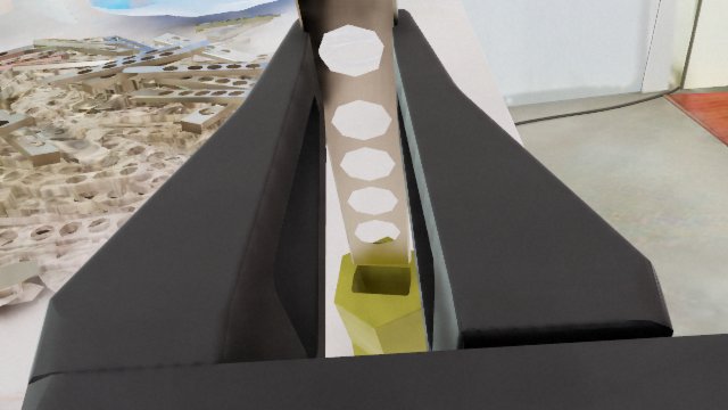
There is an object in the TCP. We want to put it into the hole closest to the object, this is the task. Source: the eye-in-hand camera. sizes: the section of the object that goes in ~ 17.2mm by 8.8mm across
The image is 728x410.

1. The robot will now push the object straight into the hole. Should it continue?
No. Swing the object's back end 4 degrees left, pivoting on its leading end. Twist it 6 degrees clockwise, as seen from its back end. Move the object 2.2 mm left and 3.0 mm towards the camera. Then push it straight in.
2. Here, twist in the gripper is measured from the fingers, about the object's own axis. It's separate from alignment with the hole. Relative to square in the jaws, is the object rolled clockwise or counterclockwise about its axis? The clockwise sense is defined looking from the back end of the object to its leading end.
clockwise
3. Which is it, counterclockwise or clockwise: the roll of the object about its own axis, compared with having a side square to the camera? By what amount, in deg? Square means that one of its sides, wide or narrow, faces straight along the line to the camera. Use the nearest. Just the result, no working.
clockwise, 7 degrees
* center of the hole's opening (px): (381, 280)
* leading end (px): (381, 254)
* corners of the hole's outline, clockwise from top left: (355, 264), (412, 267), (409, 295), (350, 292)
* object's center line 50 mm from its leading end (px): (367, 143)
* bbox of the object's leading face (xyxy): [352, 241, 410, 266]
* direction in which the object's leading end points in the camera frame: [0.09, 0.57, 0.82]
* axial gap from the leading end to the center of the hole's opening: 9.7 mm
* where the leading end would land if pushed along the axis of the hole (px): (386, 269)
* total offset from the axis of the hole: 3.7 mm
